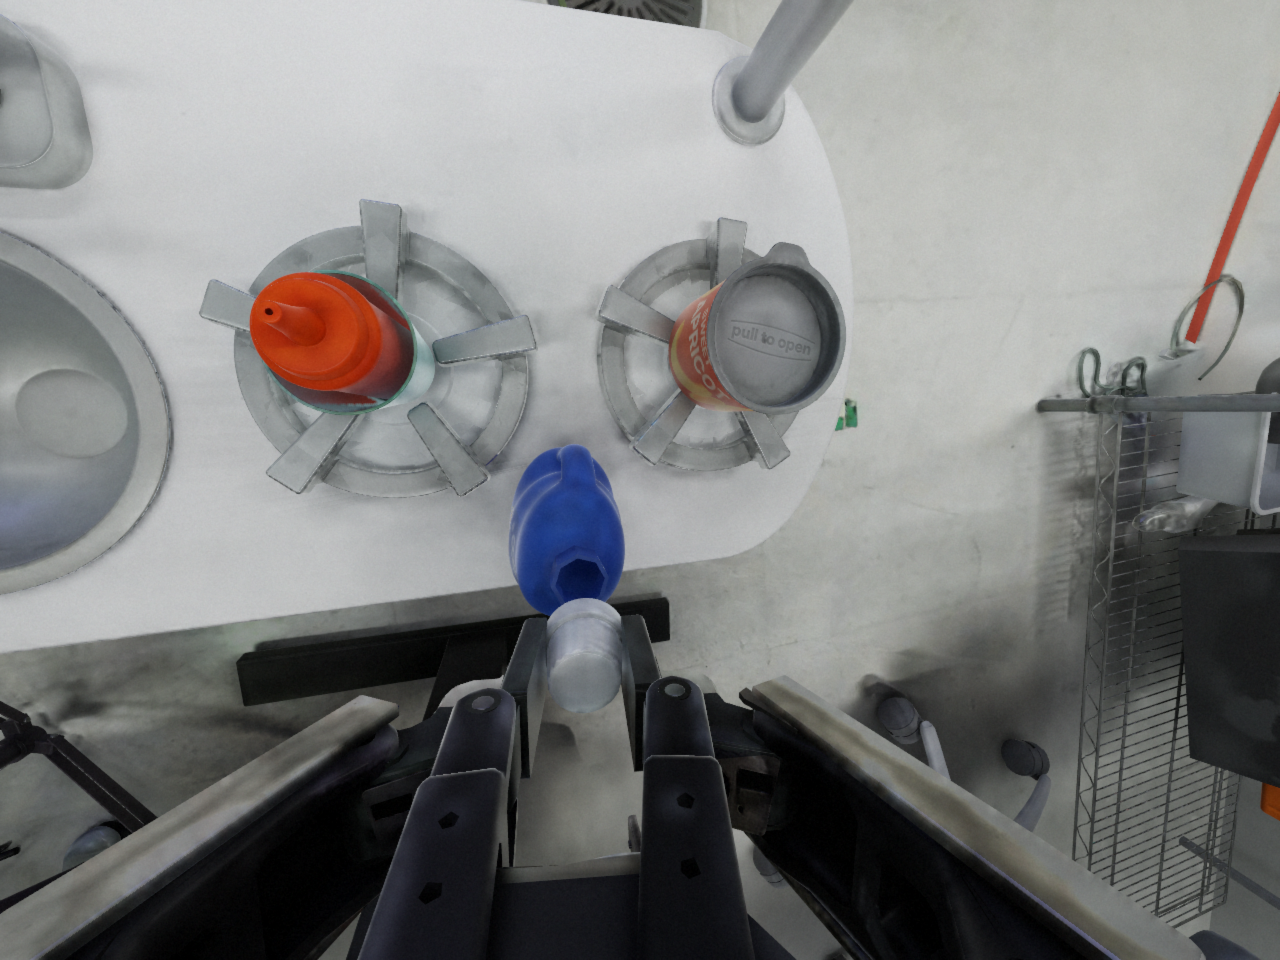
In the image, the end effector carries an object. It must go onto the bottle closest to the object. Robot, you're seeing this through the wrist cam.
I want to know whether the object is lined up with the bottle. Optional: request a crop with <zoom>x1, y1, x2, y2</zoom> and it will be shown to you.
<zoom>510, 540, 700, 730</zoom>
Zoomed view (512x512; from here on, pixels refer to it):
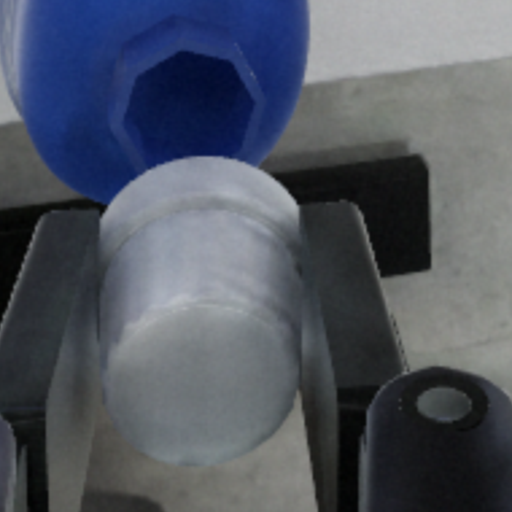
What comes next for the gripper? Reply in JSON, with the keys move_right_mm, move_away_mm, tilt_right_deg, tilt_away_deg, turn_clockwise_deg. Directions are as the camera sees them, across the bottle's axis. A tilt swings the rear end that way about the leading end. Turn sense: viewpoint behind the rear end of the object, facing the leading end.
{"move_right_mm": 3.2, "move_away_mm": -10.3, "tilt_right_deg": 8, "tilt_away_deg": -2, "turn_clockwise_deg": 0}
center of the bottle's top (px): x=190, y=114
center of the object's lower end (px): x=202, y=253
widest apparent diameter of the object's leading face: 218 px
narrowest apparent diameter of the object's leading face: 194 px
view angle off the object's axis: 31°
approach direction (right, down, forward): [-0.24, -0.14, 0.96]
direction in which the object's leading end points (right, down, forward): [-0.11, -0.21, 0.97]
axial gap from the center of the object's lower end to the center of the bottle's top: 15.8 mm
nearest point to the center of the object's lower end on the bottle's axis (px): x=205, y=163
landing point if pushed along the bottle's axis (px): x=186, y=196
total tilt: 8°
